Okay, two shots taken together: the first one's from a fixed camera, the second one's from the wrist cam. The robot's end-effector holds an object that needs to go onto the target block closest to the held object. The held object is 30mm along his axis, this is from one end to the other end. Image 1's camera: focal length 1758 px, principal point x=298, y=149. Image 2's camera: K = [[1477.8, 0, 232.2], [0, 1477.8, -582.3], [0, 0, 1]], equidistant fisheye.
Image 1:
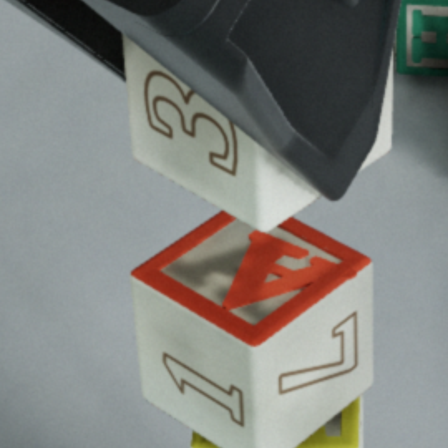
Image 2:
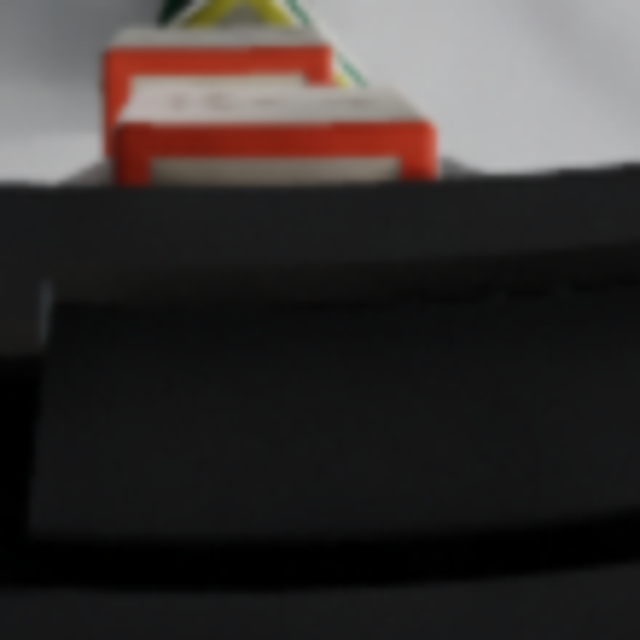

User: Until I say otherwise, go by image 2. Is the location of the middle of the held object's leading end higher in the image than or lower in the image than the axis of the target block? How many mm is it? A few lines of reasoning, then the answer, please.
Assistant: Leading end at x=267, y=213, target block at x=220, y=159
Gap along the axis ≈ 26.3 mm
Pushed straight on, it lands at x=264, y=171
Its miss has a component of 12.4 px toward the bottom of the picture
Scale that way ≈ 7.35 px/mm
Offset = 12.4 / 7.35 = 1.7 mm
So: Lower, 1.7 mm
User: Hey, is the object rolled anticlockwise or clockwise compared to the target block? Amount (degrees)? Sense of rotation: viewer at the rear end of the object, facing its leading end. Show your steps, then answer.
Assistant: Across its leading end, its midline runs from x=132, y=212 to x=402, y=210
Matched to the target block, that would run from x=132, y=213 to x=402, y=208
So it's rolled about 1° clockwise
So: Clockwise, 1°
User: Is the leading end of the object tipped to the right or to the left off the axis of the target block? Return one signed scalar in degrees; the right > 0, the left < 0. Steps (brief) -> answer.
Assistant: Leading end at x=267, y=213
10 mm back along its center line: x=269, y=232
If it were straight, that would be at x=268, y=232
The difference has a component of 0.9 px to the right
At about 9.58 px/mm, that's 0.9 / 9.58 = 0.1 mm
Its rear end leans asin(0.1 / 10) = 1° that way, so its leading end points to the left
So: -1
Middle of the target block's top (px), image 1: x=251, y=264
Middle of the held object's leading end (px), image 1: x=262, y=156
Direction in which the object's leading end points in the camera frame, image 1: [0.02, 0.81, 0.58]
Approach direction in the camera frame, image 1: [0.03, 0.82, 0.58]
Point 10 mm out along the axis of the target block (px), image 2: x=218, y=173
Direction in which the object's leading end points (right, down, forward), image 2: [0.00, 0.32, 0.95]
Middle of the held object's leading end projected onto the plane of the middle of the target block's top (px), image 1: x=268, y=283
